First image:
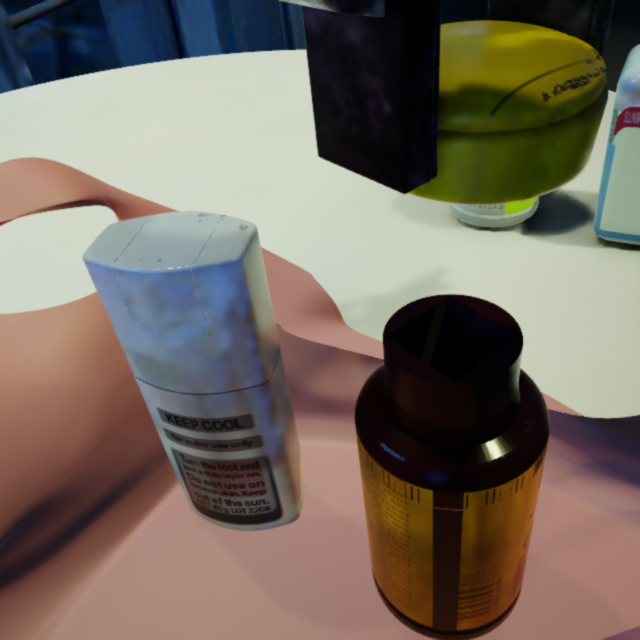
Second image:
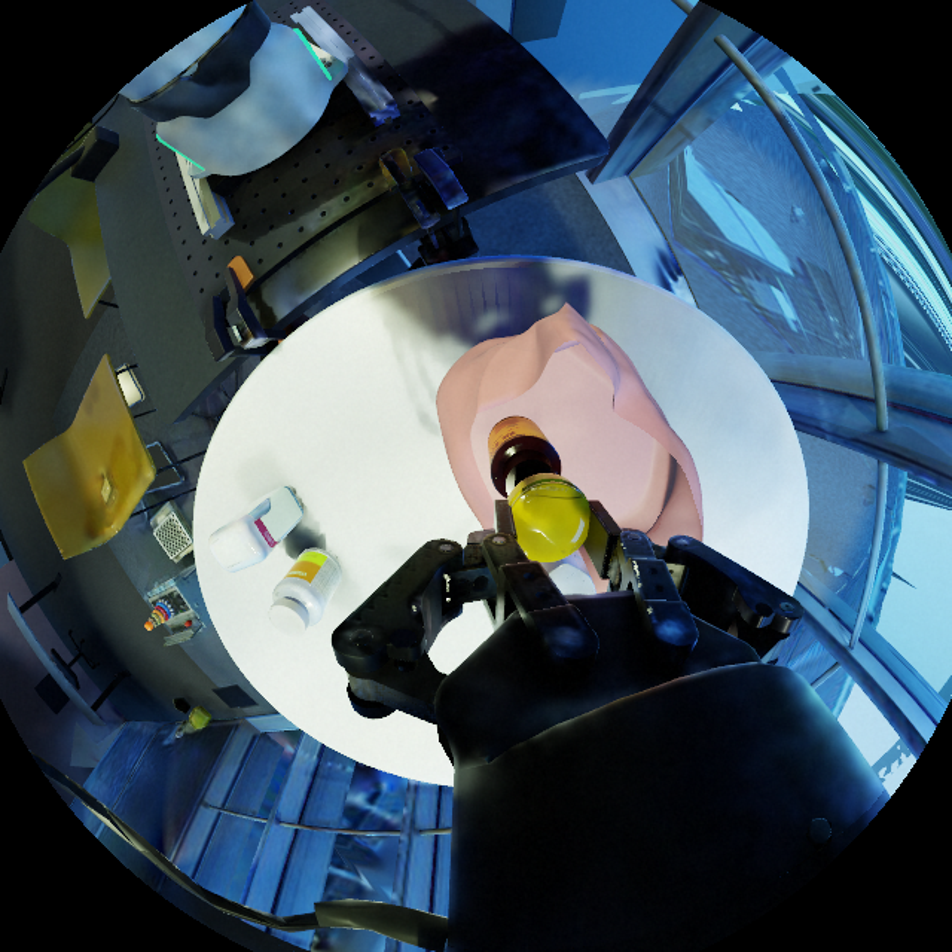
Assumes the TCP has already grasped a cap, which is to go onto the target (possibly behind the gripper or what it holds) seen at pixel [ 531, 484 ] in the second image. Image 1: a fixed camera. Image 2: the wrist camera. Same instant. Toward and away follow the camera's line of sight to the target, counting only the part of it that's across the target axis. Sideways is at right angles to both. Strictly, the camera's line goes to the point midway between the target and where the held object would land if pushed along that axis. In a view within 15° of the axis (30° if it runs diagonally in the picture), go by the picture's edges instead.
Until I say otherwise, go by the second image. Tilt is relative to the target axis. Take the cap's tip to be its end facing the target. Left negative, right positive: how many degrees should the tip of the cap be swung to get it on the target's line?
3°
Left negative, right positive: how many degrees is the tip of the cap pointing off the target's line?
-3°
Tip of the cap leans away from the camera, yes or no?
Yes
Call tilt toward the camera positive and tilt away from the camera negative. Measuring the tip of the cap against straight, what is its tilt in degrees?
-3°
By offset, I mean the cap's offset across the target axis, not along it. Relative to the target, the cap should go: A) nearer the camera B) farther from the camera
B
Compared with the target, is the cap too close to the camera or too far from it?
Too close
